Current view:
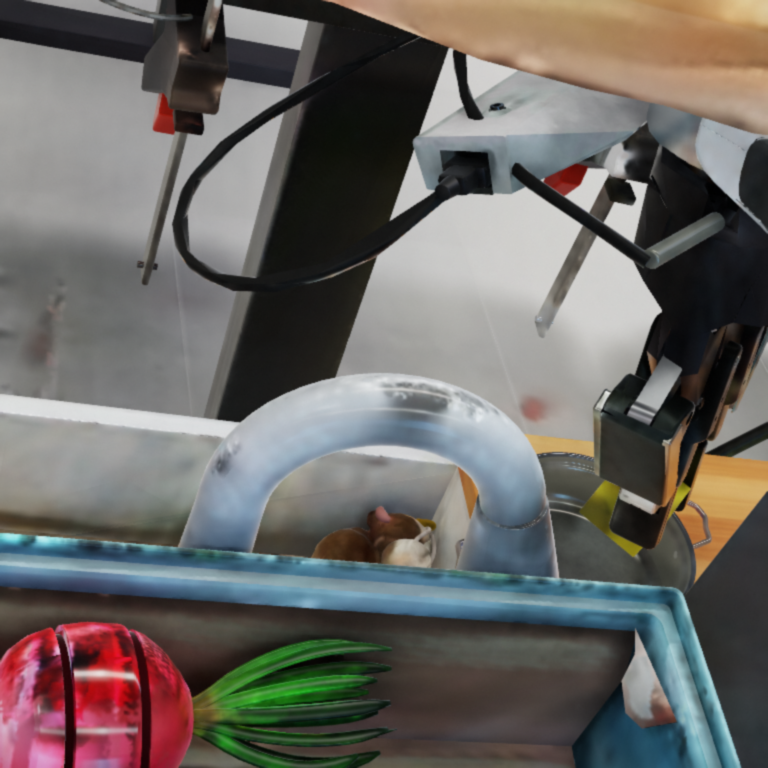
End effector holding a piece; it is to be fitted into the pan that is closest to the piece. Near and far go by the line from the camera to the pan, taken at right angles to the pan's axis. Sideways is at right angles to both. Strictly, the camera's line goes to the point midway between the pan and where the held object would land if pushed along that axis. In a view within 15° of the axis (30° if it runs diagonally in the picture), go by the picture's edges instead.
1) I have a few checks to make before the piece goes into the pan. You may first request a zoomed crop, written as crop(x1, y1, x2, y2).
crop(410, 360, 760, 710)
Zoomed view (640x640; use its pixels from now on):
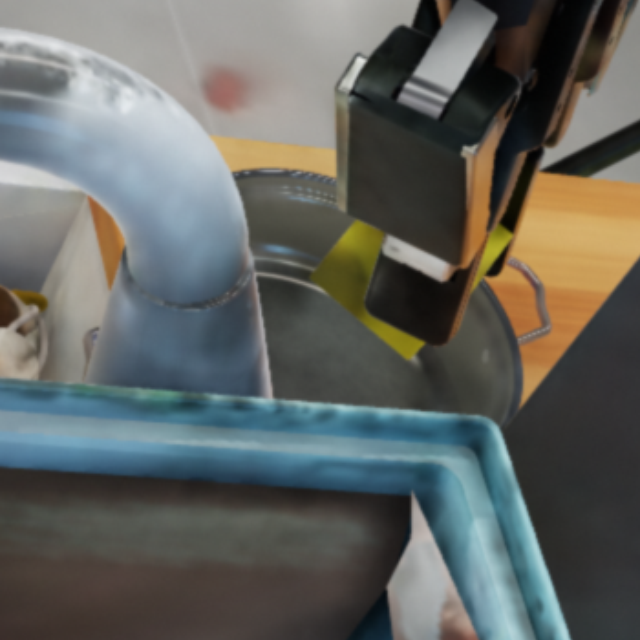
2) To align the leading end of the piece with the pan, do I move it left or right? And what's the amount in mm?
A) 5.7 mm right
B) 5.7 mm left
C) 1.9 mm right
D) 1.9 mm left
B
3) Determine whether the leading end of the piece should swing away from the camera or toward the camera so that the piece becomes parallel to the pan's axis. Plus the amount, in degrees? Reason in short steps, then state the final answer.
If it were straight, the piece would be seen about 49° from end-on
It's seen about 49° from end-on
Its top leans 49 - 49 = 0°
Answer: 0 degrees
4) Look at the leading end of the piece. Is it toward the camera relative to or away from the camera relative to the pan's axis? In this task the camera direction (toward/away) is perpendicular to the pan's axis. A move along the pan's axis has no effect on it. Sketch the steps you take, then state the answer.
Leading end at (381, 290), pan at (338, 314)
Gap along the axis ≈ 18.6 mm
Pushed straight in, it lands at (351, 338)
Its miss has a component of 14.0 px toward the camera
Scale that way ≈ 2.69 px/mm
Offset = 14.0 / 2.69 = 5.2 mm
Answer: Toward
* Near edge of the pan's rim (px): (267, 429)
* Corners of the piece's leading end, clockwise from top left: (355, 220), (453, 301), (407, 362), (307, 278)
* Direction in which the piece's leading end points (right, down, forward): [-0.39, 0.64, 0.67]
